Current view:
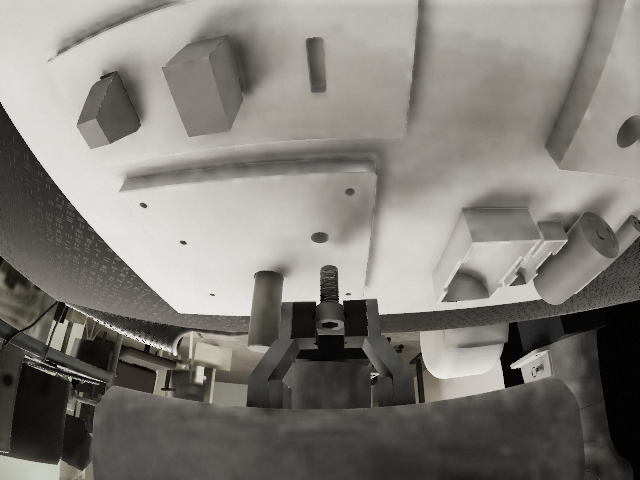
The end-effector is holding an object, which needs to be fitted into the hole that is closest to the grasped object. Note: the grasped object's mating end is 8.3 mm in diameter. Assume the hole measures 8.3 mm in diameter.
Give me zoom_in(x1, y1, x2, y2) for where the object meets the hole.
zoom_in(260, 200, 400, 340)
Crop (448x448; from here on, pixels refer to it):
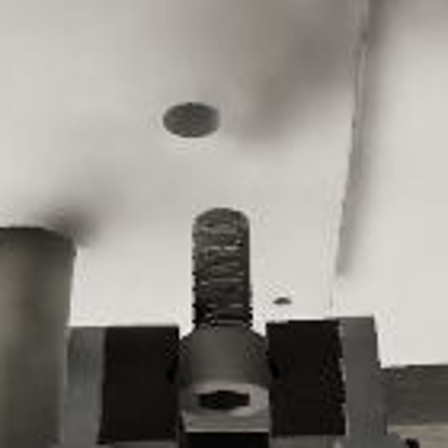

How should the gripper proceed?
Tilt the object's back end 3° away from the camera, pivoting on its leading end. Shift the object 4 mm left and 11 mm towards the camera. Then guide it straight in.

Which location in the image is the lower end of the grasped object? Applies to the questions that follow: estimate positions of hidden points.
(221, 221)

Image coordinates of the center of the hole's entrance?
(192, 121)

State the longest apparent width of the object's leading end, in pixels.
58

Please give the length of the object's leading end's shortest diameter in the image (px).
31

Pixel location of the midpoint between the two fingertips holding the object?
(223, 329)

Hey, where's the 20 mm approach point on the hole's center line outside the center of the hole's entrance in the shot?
(191, 245)

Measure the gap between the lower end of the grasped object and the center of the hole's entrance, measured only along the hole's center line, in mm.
10

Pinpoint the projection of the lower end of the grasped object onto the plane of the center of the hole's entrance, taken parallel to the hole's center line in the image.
(220, 163)

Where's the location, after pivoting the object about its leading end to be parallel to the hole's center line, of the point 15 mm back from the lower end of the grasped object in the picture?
(221, 315)
